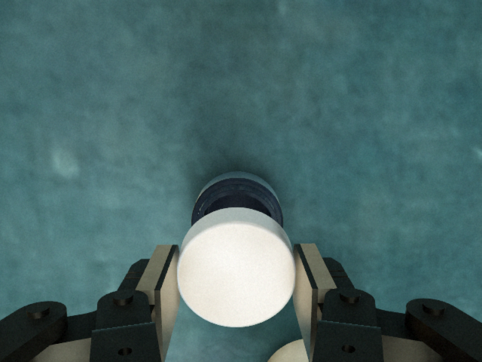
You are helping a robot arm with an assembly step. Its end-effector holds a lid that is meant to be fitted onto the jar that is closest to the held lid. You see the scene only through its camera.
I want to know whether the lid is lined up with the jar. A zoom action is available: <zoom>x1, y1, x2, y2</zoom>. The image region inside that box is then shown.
<zoom>180, 142, 400, 362</zoom>
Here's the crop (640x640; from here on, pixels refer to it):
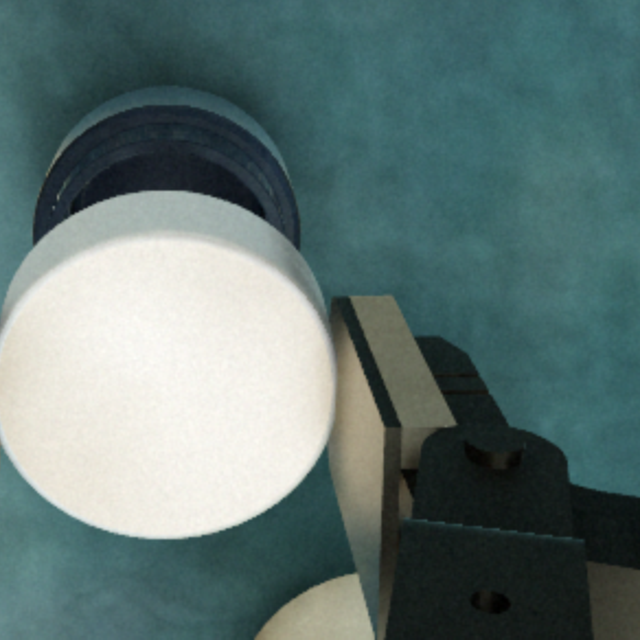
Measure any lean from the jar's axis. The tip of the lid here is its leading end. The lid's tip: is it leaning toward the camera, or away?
toward
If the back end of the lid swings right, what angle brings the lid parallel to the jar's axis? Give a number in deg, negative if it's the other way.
-1
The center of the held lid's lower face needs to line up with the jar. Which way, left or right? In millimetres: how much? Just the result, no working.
left, 0.3 mm
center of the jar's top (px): (165, 258)
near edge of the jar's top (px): (171, 137)
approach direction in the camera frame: [0.01, -0.19, 0.98]
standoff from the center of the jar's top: 33.5 mm
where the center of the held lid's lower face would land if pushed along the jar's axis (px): (167, 260)
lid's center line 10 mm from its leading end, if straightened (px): (163, 372)
